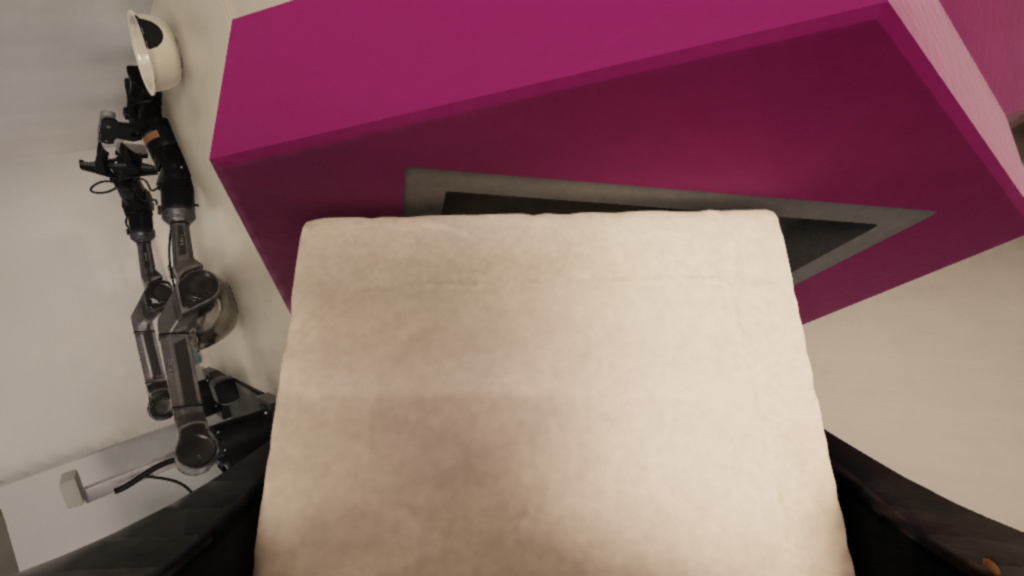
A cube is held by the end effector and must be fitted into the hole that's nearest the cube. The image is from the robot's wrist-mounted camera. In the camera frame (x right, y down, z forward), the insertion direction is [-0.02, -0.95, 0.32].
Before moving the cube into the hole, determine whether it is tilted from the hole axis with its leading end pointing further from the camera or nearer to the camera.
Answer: Further

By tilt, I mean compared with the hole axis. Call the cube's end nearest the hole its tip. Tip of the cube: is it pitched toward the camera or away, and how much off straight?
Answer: Away, 4°
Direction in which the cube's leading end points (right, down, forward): [-0.02, -0.92, 0.39]
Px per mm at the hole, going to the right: 4.3

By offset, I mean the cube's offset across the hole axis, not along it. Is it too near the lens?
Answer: Yes
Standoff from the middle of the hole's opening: 4.1 mm
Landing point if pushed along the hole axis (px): (534, 282)

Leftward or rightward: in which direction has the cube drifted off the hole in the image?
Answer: Leftward
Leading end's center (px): (534, 299)
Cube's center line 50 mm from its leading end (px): (542, 534)

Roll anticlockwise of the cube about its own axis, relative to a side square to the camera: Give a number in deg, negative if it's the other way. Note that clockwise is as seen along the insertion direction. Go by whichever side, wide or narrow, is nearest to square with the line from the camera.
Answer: -2
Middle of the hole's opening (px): (601, 284)

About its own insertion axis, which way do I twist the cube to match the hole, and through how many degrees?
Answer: Clockwise, through 12 degrees.
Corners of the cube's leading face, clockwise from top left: (301, 216), (779, 206), (669, 346), (395, 352)
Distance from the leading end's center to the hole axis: 16.2 mm
